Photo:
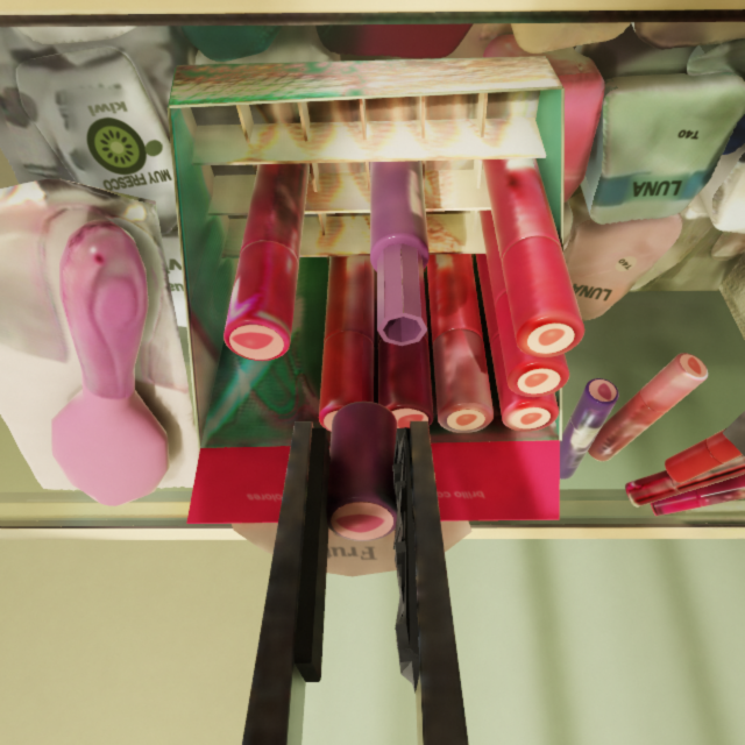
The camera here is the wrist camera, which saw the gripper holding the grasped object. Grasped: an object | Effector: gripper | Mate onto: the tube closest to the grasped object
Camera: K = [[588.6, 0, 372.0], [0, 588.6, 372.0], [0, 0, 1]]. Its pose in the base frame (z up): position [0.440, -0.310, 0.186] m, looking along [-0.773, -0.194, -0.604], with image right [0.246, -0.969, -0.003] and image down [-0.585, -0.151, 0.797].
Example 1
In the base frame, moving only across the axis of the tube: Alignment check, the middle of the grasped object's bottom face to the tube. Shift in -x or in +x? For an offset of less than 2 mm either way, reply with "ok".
+x
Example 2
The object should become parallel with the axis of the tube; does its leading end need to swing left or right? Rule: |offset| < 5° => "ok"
ok
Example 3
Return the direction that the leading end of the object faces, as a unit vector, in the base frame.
[-0.21, -0.06, -0.98]
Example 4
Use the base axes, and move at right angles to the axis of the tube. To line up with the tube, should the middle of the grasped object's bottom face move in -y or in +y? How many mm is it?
5.6 mm -y
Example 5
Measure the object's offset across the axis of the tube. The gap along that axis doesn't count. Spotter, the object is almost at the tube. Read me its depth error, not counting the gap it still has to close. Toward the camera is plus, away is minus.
-15.1 mm
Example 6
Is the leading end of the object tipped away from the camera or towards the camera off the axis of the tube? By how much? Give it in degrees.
13° away
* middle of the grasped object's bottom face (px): x=364, y=424
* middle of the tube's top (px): x=402, y=330
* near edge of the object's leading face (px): x=363, y=400
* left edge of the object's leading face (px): x=331, y=424
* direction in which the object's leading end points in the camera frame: [0.01, -0.64, 0.76]
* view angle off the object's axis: 45°
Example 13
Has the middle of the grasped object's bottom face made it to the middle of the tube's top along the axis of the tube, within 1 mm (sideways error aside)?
no
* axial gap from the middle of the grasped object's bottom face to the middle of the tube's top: 19.0 mm
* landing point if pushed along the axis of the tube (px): x=365, y=366
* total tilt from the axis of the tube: 13°
